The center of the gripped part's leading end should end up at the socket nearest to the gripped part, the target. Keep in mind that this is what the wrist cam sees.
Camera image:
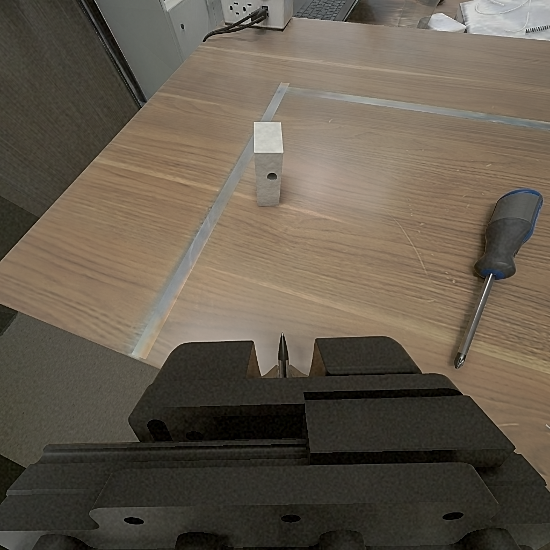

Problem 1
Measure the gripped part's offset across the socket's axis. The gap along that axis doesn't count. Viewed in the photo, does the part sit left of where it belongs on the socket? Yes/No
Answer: No
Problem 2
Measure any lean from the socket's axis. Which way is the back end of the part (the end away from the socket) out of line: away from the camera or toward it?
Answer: Away from the camera
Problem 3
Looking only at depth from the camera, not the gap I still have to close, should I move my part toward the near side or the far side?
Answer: Toward the far side.
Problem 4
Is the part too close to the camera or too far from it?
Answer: Too close
